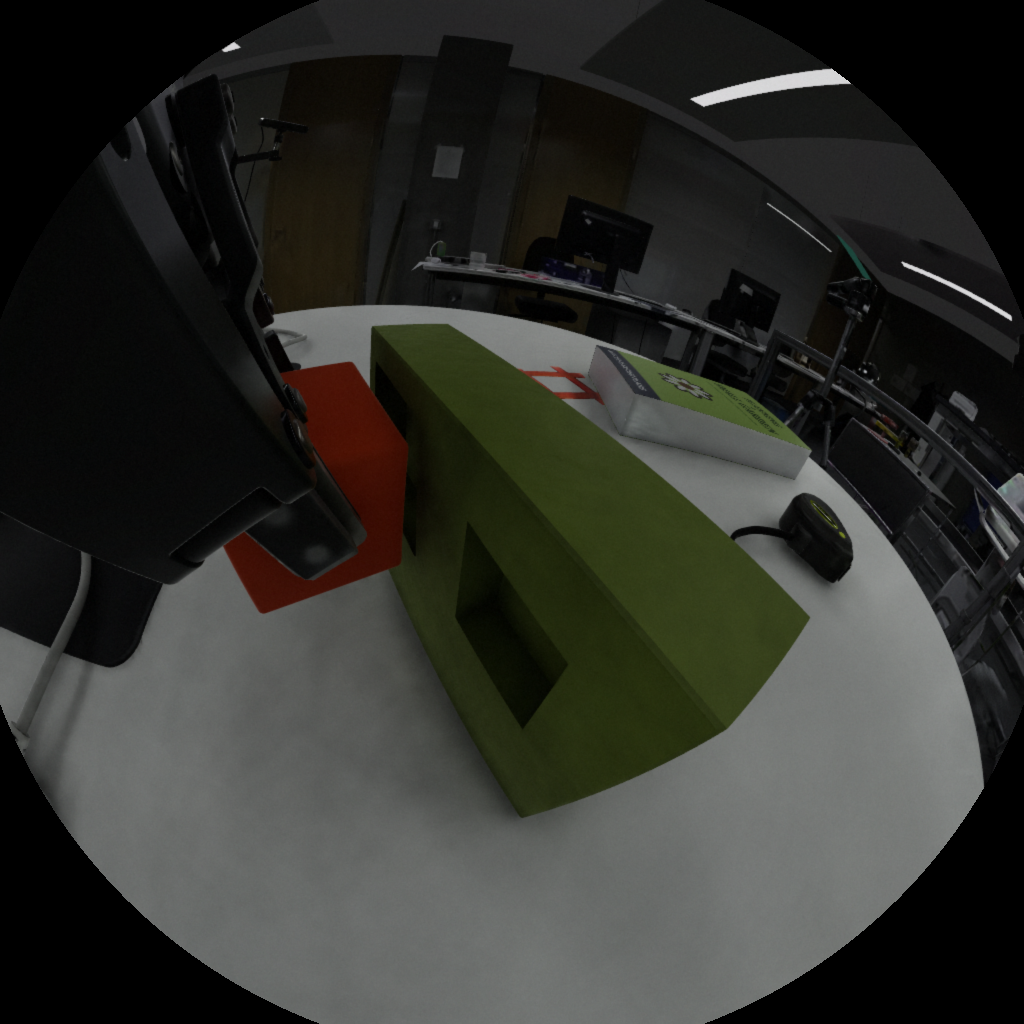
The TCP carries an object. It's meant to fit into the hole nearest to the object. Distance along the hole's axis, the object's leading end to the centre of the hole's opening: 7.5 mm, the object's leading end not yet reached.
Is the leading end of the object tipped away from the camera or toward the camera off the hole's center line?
Away
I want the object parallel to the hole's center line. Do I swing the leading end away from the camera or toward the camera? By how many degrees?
5 degrees toward
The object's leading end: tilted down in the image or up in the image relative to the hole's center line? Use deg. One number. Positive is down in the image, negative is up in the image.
-3
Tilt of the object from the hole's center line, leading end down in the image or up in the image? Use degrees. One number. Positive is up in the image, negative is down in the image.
+3
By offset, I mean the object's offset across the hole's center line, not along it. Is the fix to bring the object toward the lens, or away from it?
Away from the lens, 6.2 mm.
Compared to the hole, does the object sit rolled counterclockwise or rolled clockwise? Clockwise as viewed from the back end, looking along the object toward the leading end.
Clockwise
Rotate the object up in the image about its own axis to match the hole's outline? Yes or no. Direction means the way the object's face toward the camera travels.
Yes
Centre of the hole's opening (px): (392, 455)
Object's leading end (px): (375, 461)
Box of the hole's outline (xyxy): [375, 360, 419, 558]
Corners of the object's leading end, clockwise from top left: (353, 359), (411, 444), (403, 566), (354, 472)
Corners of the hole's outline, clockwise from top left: (375, 360), (419, 421), (415, 558), (376, 474)
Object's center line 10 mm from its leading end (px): (345, 469)
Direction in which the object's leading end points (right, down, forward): [0.79, -0.28, 0.55]
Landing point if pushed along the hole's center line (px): (397, 457)
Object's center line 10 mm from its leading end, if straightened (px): (344, 467)
